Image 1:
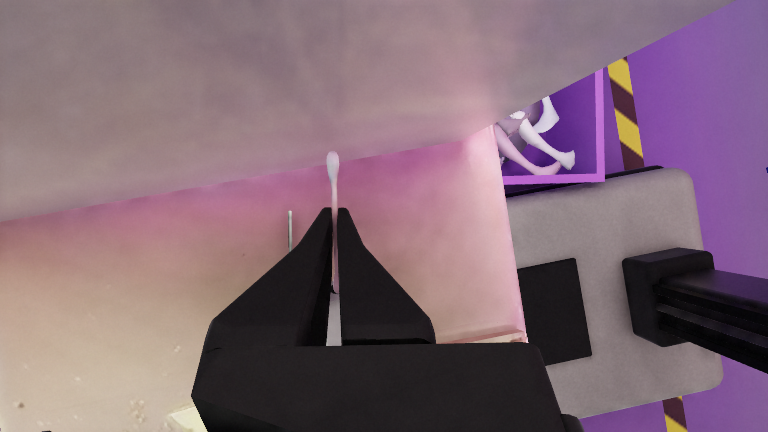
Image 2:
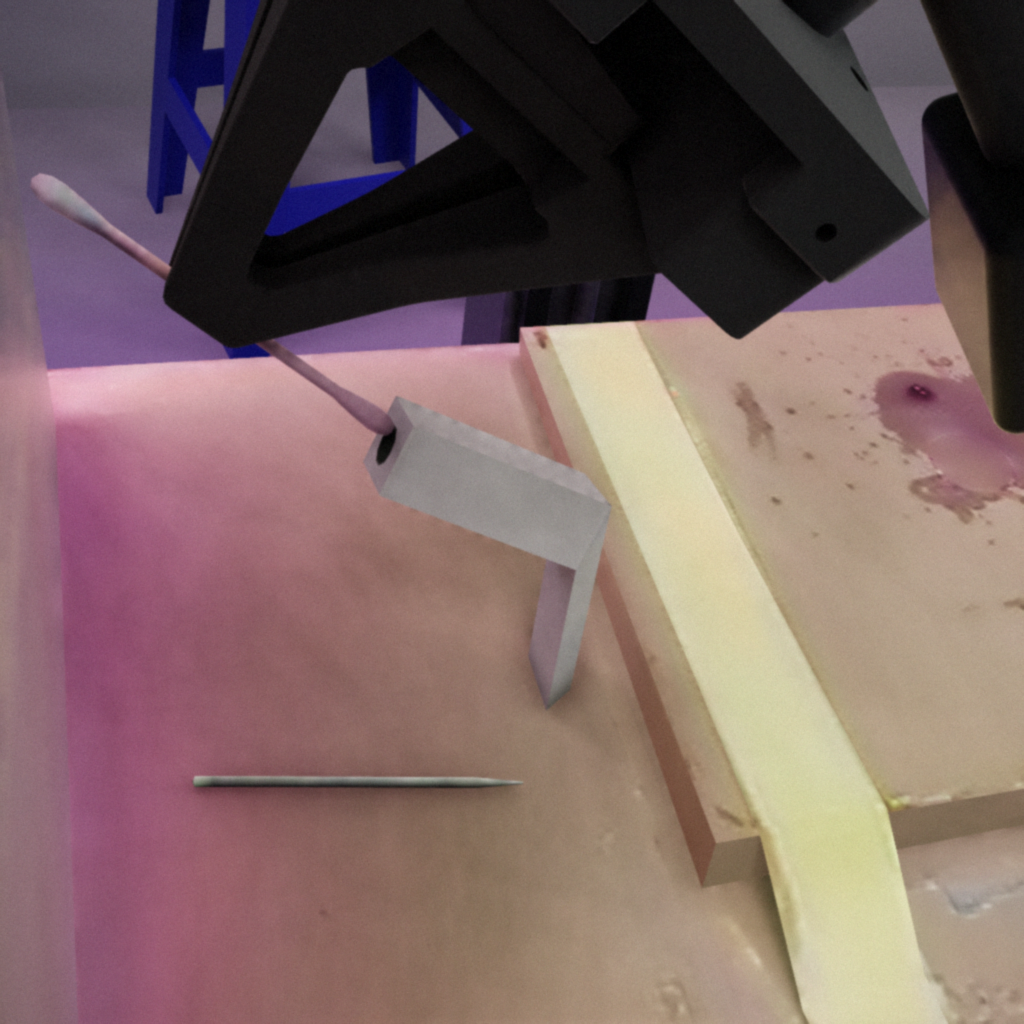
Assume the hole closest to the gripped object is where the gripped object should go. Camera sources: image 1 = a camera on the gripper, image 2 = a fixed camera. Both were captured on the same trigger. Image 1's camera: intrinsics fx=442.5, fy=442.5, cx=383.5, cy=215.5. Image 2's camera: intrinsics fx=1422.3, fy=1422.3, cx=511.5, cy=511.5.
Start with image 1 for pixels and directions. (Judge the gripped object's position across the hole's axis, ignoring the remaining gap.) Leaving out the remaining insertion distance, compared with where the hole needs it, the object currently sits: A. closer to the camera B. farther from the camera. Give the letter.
A
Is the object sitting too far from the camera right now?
No
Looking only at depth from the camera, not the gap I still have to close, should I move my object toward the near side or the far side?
Toward the far side.
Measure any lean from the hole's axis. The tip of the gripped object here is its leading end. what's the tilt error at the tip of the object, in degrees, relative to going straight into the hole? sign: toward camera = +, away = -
-15°
